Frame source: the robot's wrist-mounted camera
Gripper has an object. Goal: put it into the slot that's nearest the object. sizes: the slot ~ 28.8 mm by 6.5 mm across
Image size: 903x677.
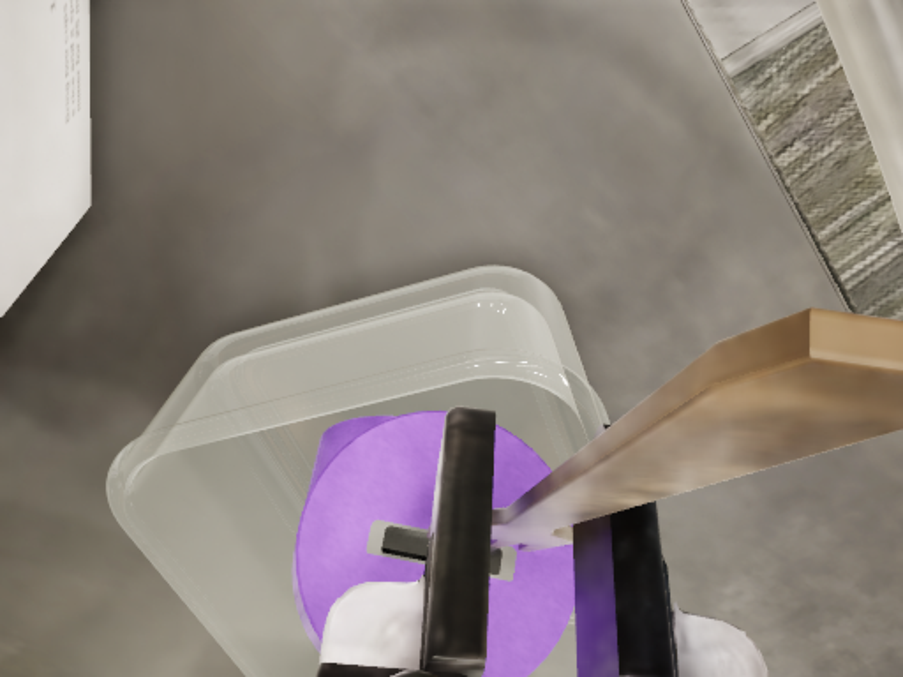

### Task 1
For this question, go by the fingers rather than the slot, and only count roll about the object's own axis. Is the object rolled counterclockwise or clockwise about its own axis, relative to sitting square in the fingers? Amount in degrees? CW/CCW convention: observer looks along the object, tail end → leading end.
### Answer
Clockwise, 1°
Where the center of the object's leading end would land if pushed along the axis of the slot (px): (475, 541)

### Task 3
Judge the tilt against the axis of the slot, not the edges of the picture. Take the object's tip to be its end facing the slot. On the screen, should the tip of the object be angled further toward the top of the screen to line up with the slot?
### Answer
No
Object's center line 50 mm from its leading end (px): (516, 522)
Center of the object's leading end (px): (479, 538)

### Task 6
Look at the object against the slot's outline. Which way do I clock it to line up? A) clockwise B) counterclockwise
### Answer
A

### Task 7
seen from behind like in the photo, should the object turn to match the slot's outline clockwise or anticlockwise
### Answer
clockwise

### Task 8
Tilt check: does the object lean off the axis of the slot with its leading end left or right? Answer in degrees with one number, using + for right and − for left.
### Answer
5

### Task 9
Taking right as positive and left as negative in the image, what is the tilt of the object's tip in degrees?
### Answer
5°
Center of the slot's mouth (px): (442, 550)

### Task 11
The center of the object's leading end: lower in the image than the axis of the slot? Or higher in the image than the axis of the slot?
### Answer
Higher
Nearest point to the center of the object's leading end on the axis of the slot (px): (446, 548)
